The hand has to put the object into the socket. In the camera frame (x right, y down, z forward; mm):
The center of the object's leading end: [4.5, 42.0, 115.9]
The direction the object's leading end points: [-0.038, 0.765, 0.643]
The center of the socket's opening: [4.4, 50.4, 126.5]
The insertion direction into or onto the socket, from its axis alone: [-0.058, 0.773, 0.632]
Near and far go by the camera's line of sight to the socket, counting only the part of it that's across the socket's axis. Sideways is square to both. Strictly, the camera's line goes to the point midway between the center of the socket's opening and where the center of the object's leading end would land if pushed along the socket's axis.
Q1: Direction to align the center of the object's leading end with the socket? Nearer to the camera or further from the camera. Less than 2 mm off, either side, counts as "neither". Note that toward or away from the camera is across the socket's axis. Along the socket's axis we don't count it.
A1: further
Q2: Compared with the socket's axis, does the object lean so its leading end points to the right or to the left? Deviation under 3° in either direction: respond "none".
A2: none
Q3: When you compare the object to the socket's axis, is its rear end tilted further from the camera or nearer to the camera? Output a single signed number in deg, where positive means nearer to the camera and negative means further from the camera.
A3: +1
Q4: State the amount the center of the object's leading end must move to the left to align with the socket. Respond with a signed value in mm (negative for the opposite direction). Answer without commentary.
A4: 0
